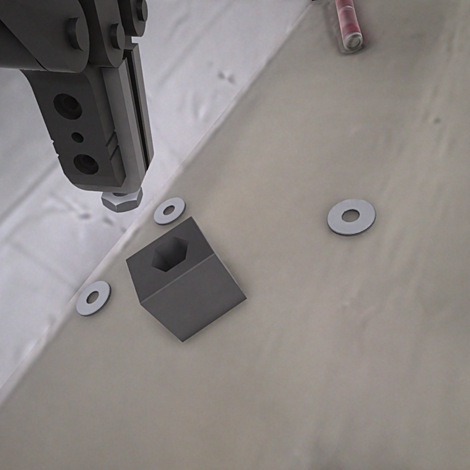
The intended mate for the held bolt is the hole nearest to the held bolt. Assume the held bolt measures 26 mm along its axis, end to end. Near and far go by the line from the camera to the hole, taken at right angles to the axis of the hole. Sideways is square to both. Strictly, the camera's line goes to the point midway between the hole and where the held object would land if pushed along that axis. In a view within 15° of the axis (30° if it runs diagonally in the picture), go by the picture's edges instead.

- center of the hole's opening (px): (169, 253)
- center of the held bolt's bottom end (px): (123, 200)
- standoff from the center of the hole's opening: 29 mm
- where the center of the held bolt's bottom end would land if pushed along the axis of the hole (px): (167, 251)
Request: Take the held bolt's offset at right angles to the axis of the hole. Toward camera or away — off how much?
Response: 2 mm away from the camera.
